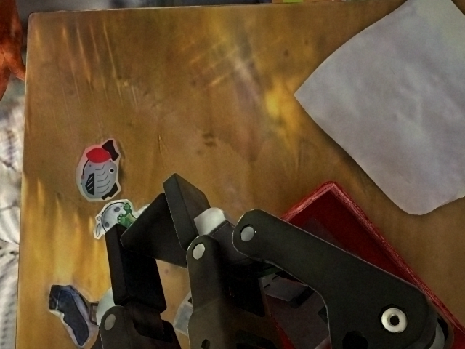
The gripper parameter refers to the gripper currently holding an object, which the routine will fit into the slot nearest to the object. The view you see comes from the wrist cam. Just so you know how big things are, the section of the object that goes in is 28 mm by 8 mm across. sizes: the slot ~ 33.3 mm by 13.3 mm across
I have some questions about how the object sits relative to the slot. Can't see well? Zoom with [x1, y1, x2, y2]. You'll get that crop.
[240, 249, 340, 349]
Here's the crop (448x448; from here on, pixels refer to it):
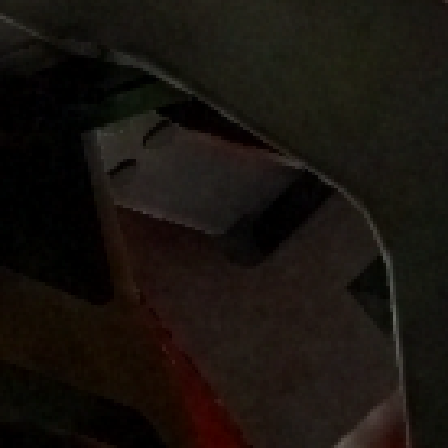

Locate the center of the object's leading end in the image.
(267, 164)

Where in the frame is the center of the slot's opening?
(290, 175)

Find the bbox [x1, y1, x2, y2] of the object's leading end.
[194, 87, 341, 241]

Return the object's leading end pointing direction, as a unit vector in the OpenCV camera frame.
[0.51, 0.38, 0.77]

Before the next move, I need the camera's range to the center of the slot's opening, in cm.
29.8 cm

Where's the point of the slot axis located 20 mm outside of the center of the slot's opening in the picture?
(246, 158)

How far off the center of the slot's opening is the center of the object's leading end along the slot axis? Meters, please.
0.0042 m

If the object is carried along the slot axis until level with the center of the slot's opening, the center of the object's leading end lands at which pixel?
(275, 167)

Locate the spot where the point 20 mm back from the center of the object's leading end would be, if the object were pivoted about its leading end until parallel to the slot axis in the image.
(221, 145)

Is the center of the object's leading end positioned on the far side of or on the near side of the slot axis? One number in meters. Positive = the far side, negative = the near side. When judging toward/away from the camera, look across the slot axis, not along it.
0.0028

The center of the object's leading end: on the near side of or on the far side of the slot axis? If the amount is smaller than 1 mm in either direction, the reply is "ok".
Far side

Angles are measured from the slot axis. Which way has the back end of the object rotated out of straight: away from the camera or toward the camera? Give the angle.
Away from the camera, 3°

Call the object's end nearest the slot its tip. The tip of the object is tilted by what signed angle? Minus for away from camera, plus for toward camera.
+3°

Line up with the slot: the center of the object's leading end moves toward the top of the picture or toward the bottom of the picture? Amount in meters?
0.0003 m down

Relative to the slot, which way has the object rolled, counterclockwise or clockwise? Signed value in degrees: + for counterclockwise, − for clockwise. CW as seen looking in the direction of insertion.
1
